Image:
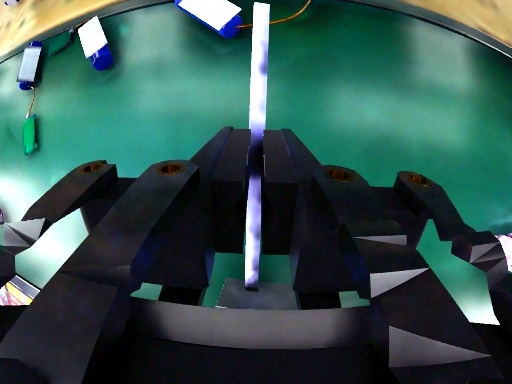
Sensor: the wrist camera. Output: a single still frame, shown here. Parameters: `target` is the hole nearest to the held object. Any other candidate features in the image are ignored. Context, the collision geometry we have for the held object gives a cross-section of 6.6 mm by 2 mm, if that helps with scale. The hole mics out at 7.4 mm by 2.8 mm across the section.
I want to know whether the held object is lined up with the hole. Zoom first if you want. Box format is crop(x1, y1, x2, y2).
crop(210, 220, 310, 320)
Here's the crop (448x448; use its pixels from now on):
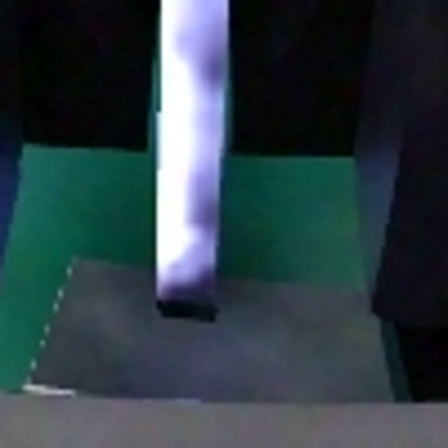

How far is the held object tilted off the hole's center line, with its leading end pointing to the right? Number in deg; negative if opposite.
0

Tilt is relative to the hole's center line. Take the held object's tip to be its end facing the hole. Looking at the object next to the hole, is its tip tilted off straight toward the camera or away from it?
Its tip is tilted off toward the camera.

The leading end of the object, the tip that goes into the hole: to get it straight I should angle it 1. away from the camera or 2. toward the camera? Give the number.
1

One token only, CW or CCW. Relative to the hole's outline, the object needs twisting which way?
CW

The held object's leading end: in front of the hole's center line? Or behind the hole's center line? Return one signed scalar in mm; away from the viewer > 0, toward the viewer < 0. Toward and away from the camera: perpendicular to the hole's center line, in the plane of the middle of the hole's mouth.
0

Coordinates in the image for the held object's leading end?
(185, 294)

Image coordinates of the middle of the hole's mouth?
(186, 311)

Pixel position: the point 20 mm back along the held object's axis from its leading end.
(190, 156)

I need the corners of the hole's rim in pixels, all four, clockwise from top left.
(158, 299), (218, 307), (215, 322), (154, 314)

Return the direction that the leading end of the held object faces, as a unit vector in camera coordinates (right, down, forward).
[-0.04, 0.95, 0.30]

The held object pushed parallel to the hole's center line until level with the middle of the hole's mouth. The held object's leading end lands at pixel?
(185, 309)

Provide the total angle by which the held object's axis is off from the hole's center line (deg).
4
